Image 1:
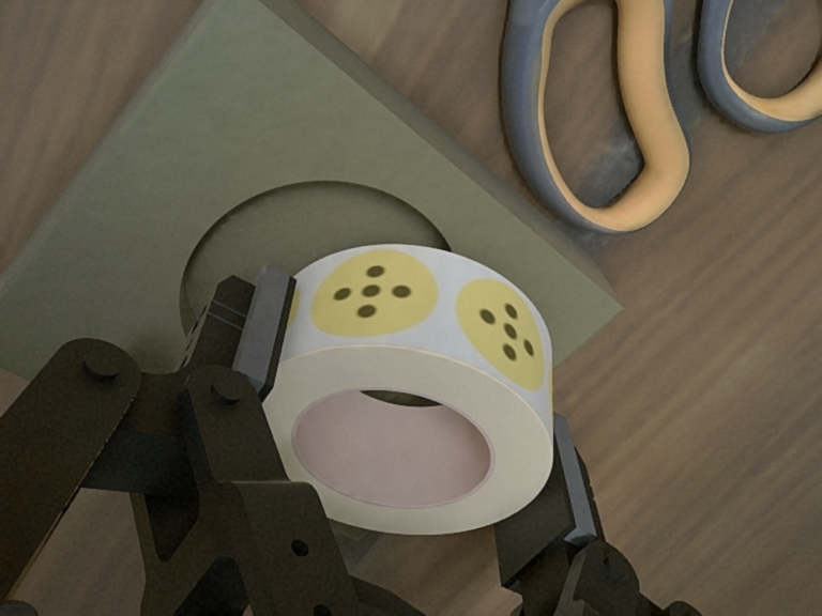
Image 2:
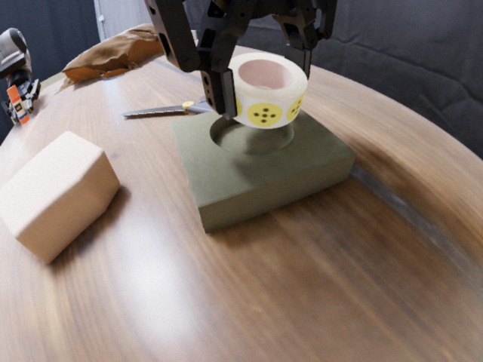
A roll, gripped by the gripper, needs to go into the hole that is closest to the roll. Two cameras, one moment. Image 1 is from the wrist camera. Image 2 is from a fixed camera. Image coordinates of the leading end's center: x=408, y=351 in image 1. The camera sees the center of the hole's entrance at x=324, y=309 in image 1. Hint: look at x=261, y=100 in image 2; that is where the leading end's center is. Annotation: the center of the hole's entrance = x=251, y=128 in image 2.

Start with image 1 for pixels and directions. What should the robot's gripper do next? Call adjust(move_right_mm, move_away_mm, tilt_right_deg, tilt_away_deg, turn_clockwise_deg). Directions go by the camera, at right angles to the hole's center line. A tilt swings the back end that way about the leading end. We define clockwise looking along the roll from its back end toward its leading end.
adjust(-17.6, -2.8, 16, -10, 0)
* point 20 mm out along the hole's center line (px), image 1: x=329, y=360
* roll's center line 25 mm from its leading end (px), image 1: x=393, y=443
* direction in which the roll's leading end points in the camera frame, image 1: [0.12, -0.70, 0.71]
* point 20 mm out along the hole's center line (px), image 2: x=251, y=106
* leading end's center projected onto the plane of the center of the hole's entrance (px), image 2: x=260, y=119
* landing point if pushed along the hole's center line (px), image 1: x=398, y=307
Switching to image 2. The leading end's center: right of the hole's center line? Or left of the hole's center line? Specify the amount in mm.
right, 7 mm
